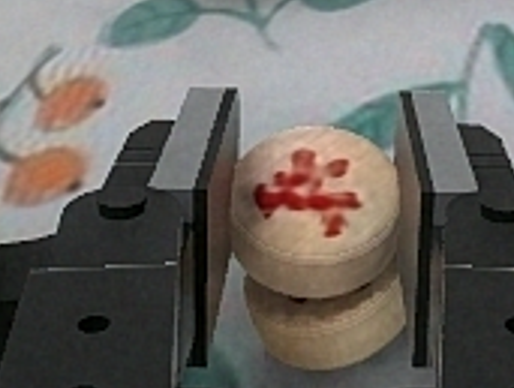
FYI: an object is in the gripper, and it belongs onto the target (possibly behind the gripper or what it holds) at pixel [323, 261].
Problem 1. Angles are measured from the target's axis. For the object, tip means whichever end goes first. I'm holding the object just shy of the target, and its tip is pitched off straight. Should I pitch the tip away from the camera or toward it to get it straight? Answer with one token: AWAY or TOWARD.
TOWARD
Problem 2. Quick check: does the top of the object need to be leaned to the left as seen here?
Yes.
